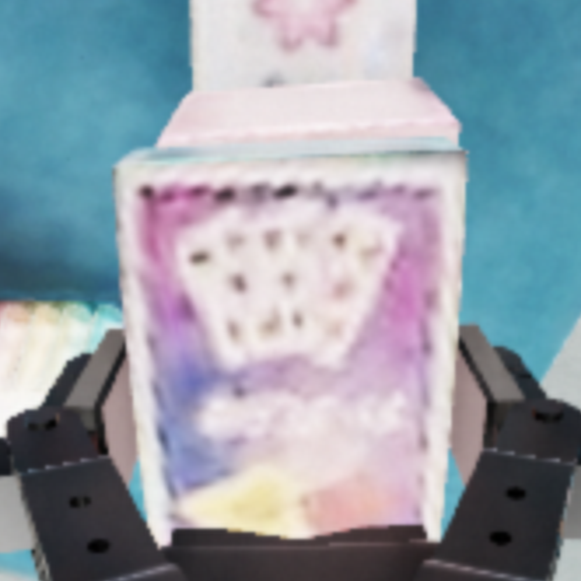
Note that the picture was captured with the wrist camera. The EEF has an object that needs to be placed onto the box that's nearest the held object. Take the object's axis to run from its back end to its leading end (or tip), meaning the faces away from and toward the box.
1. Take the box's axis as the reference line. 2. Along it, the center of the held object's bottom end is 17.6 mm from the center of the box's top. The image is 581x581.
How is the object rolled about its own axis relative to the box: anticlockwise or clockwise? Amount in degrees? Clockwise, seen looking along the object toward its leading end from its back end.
0°
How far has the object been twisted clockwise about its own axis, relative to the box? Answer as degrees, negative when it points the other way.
0
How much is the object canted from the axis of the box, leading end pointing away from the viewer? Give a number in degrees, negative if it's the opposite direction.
+8
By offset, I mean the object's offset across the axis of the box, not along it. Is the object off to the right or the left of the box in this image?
The left
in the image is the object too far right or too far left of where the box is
too far left
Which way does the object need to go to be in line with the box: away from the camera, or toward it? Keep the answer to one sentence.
It needs to go away from the camera.
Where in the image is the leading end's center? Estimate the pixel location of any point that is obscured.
(291, 362)
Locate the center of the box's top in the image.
(300, 332)
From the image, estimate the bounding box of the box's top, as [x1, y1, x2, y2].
[138, 122, 462, 492]
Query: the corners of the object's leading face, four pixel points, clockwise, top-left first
(130, 140), (447, 137), (423, 535), (164, 539)
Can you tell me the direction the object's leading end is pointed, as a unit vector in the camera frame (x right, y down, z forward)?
[-0.03, -0.26, 0.96]
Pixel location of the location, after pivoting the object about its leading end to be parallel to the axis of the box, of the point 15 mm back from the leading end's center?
(291, 403)
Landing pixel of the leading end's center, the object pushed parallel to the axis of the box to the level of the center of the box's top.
(290, 321)
